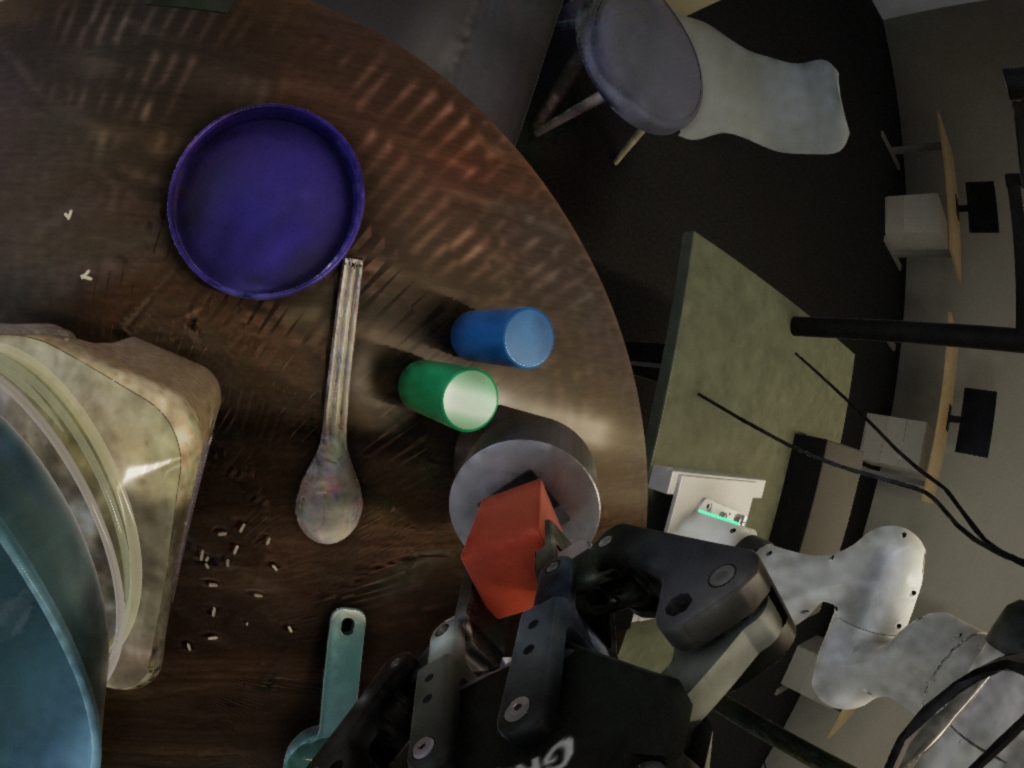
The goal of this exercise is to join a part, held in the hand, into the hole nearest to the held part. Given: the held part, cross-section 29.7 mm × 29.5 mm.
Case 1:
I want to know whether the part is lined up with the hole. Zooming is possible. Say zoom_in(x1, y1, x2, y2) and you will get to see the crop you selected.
zoom_in(400, 410, 620, 630)
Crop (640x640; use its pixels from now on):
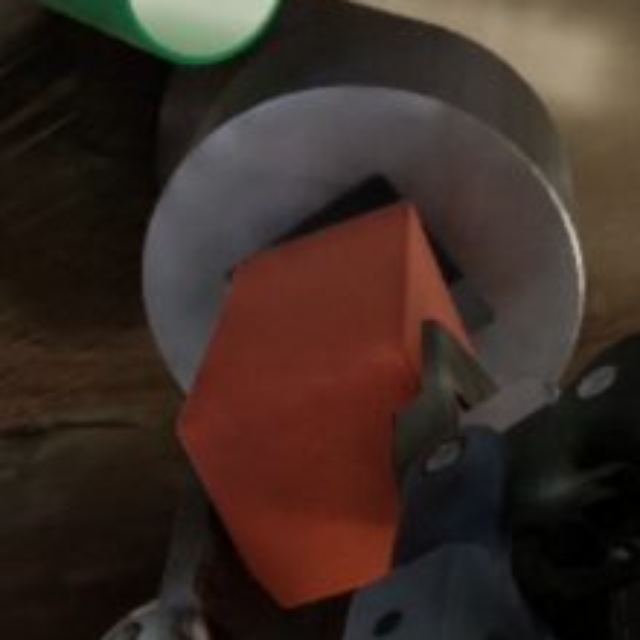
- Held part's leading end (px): x=356, y=308
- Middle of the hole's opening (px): x=359, y=297
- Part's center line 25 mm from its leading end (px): x=347, y=373
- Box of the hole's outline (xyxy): [221, 169, 499, 414]
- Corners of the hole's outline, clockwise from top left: x=221, y=274, x=379, y=169, x=499, y=318, x=342, y=414
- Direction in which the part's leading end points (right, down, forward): [0.07, -0.11, 0.99]
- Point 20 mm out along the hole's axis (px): x=347, y=357
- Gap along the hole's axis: 4.2 mm
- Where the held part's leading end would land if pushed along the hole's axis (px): x=359, y=297
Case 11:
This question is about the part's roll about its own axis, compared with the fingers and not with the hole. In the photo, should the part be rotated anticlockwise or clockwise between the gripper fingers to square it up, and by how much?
It should be rotated 14° anticlockwise between the fingers.
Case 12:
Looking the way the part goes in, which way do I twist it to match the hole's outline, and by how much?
Counterclockwise, 15°
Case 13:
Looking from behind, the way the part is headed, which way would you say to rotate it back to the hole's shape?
Counterclockwise.
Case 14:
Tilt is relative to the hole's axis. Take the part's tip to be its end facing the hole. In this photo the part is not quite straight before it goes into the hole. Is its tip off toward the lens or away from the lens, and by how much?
Away from the lens, 6°
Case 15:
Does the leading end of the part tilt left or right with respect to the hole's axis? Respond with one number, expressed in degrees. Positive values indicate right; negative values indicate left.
-1
